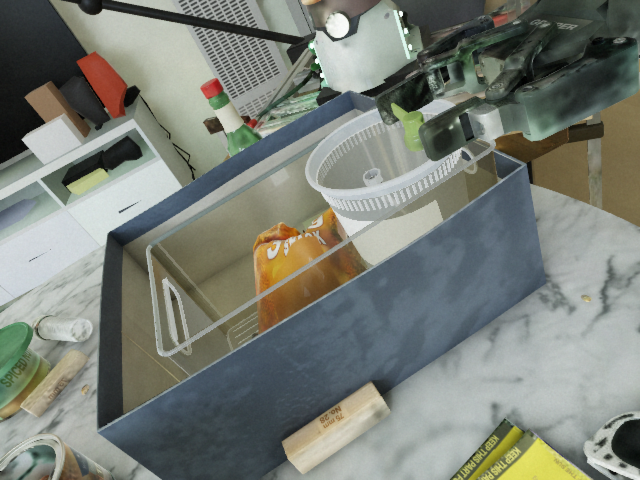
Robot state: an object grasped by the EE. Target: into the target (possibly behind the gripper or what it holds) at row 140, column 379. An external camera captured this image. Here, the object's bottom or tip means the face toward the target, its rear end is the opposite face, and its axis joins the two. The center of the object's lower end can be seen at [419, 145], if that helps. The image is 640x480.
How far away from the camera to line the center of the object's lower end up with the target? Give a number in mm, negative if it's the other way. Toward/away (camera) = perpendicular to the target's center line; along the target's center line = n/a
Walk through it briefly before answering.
Bottom at [419, 145], target at [379, 140]
Gap along the axis ≈ 0.2 mm
Pushed straight in, it lands at [420, 145]
Its miss has a component of 19.0 px nearer to the camera
Scale that way ≈ 0.69 px/mm
Offset = 19.0 / 0.69 = 27.5 mm
Answer: 27.5

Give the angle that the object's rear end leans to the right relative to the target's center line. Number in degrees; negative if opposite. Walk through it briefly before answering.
Bottom at [419, 145]
20 mm back along its center line: [412, 118]
If it were straight, that would be at [411, 118]
The difference has a component of 0.8 px to the right
At about 1.66 px/mm, that's 0.8 / 1.66 = 0.5 mm
Its rear end leans asin(0.5 / 20) = 1° that way, so its bottom points to the left
Answer: 1

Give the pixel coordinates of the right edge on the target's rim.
[456, 111]

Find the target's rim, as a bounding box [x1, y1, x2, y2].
[308, 99, 458, 189]

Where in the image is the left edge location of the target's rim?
[308, 168]

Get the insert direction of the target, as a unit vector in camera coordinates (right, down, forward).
[0.39, 0.72, 0.57]

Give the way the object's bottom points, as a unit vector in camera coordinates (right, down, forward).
[0.37, 0.72, 0.59]

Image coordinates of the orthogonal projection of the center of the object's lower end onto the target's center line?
[379, 140]
